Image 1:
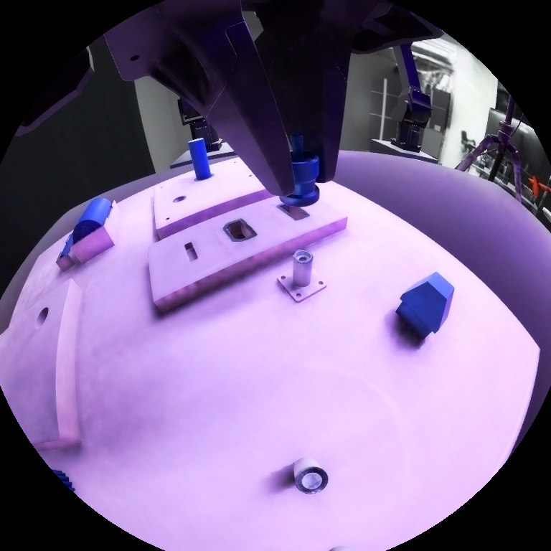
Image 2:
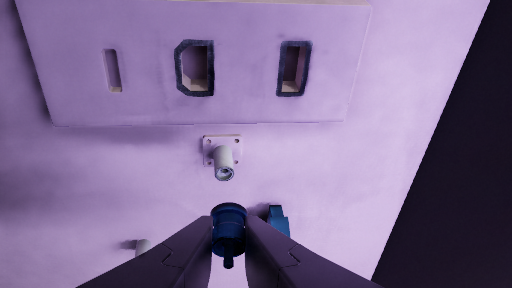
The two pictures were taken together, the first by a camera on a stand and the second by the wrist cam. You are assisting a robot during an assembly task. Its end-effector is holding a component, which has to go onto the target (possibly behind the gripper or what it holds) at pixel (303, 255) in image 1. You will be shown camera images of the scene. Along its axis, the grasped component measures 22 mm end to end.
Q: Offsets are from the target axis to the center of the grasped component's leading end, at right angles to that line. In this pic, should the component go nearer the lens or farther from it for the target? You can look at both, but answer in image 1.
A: Nearer
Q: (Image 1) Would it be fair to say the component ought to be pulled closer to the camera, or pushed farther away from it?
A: pulled
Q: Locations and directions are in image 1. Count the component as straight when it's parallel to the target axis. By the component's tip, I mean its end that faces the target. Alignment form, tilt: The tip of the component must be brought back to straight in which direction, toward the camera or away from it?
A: The tip must be brought back 5.1° toward the camera.
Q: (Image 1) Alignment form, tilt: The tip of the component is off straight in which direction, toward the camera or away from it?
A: The tip is off straight by 5.1° away from the camera.
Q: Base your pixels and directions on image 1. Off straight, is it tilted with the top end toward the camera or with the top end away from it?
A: Top toward
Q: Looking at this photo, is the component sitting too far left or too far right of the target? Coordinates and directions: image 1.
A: It's sitting too far left.
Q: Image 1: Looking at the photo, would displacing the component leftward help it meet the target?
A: No
